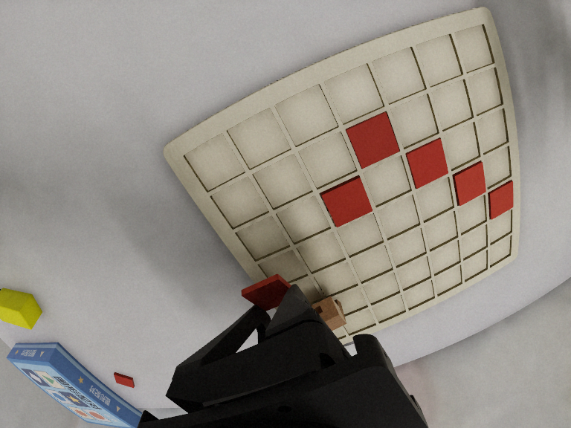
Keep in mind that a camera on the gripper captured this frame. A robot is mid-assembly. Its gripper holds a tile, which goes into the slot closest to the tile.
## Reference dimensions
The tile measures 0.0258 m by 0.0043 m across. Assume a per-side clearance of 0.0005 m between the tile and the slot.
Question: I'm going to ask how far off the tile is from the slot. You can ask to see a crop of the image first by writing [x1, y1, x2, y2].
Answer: [240, 260, 350, 370]
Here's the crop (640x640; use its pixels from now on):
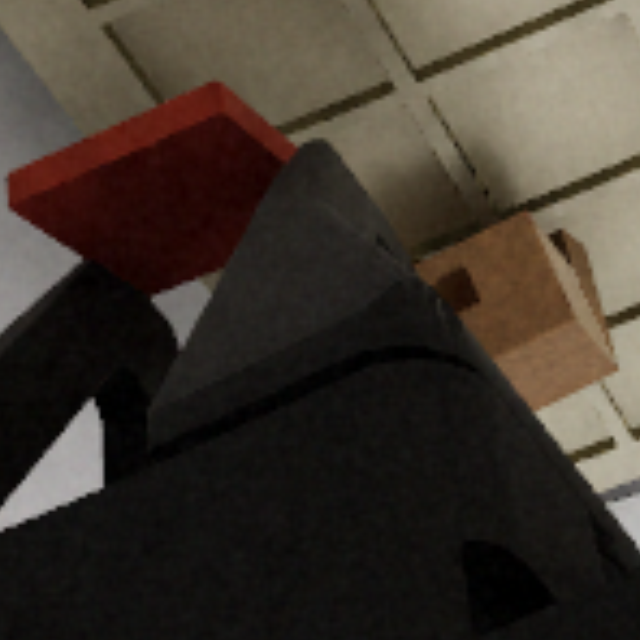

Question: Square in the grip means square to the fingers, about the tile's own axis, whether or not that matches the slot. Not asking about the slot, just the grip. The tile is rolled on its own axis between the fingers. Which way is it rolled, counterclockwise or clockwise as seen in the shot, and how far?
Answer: Clockwise, 6°

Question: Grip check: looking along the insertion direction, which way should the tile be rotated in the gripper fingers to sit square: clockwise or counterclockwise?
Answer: Counterclockwise
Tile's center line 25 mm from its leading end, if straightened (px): [139, 158]
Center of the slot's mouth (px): [374, 331]
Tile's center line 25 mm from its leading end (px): [113, 148]
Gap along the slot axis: 28 mm

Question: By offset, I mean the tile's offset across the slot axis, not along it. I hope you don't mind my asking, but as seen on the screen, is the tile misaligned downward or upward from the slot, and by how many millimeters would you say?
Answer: Upward, 2 mm
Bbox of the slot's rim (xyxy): [270, 264, 481, 395]

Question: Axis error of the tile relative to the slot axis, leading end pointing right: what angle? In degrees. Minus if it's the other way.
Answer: 7

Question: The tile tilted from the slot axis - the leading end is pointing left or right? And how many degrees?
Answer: Right, 7 degrees
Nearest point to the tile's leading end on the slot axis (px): [285, 257]
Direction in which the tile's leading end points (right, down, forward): [0.50, 0.59, 0.63]
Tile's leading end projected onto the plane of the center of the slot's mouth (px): [334, 318]

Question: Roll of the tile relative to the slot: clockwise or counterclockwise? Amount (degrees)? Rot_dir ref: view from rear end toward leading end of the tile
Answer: Clockwise, 7 degrees

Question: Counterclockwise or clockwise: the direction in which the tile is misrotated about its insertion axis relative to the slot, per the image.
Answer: clockwise
